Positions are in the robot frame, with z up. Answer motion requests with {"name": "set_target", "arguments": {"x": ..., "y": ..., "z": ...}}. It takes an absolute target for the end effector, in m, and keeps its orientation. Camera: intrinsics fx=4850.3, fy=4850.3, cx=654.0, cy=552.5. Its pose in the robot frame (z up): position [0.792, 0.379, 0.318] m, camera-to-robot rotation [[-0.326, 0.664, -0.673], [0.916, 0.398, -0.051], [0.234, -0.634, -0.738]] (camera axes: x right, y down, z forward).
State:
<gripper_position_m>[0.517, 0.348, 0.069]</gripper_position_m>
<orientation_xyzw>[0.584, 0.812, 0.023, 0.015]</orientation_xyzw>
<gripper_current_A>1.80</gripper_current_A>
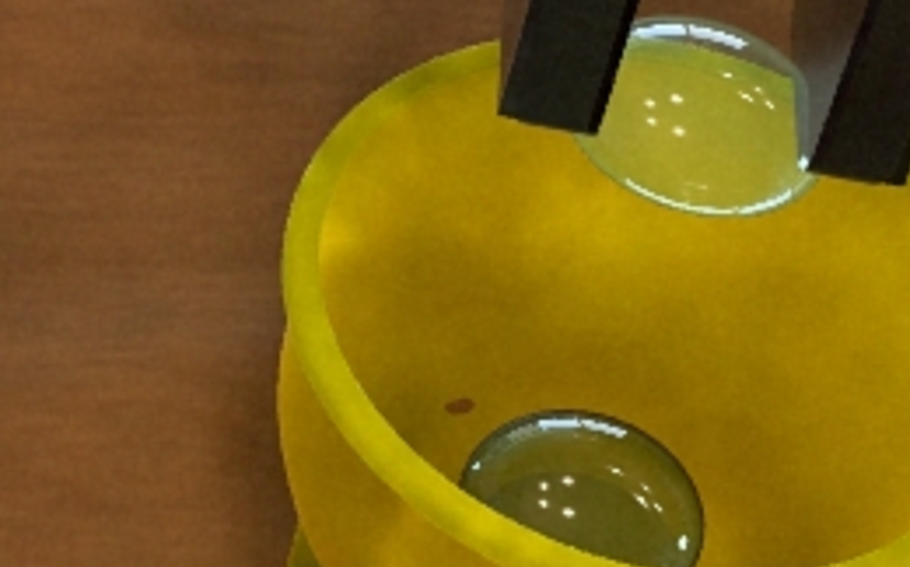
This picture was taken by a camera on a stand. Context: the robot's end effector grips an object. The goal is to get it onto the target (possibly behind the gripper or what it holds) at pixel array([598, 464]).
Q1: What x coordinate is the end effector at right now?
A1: 0.517
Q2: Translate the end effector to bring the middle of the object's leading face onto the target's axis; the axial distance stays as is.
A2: {"name": "set_target", "arguments": {"x": 0.518, "y": 0.350, "z": 0.069}}
